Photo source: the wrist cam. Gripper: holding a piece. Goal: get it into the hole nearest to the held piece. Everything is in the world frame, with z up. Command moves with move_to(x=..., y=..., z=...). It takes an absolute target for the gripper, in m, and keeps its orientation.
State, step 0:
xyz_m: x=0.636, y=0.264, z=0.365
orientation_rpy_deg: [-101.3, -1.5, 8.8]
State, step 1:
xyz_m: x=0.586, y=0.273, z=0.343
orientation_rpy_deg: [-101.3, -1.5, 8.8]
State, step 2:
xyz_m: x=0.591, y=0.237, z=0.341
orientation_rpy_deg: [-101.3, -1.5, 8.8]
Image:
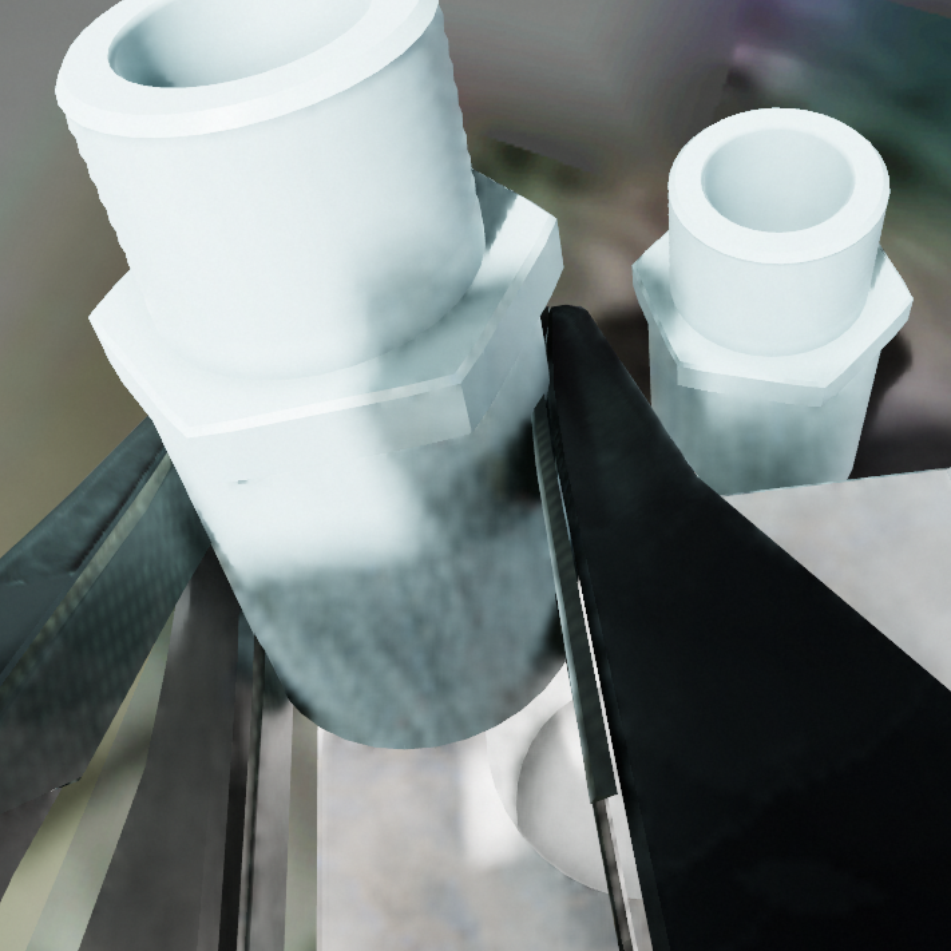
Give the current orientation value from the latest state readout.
[-101.3, -1.5, 8.8]
